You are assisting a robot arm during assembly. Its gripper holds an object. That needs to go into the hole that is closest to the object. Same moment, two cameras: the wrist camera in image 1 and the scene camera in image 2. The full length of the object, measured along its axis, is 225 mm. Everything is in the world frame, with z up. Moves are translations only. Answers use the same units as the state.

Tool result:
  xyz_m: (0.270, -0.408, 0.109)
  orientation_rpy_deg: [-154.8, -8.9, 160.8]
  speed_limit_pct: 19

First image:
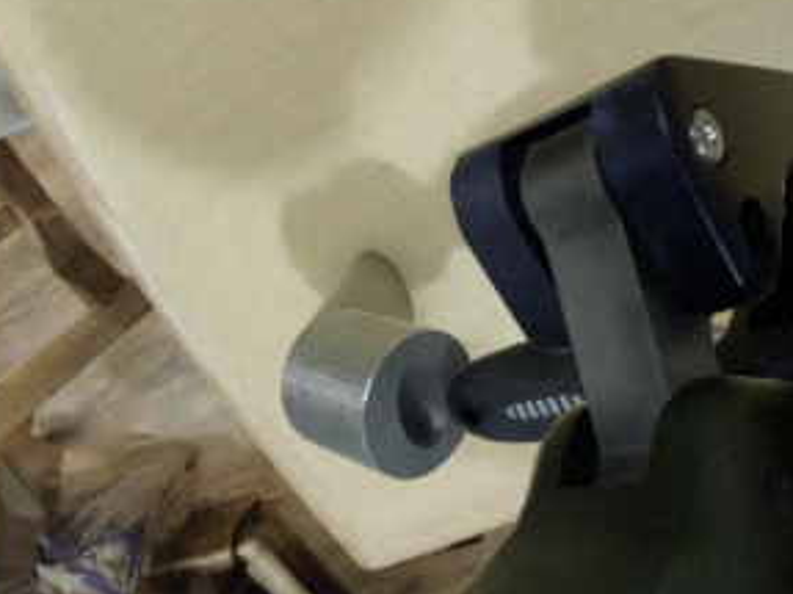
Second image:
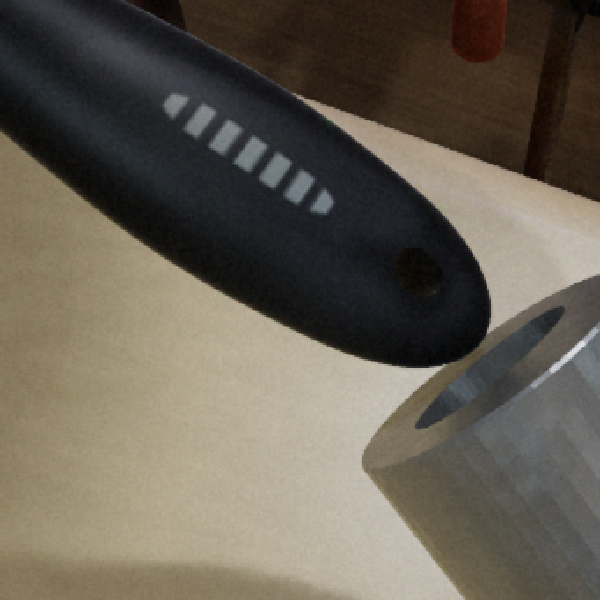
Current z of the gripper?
0.109 m

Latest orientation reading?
[-154.8, -8.9, 160.8]
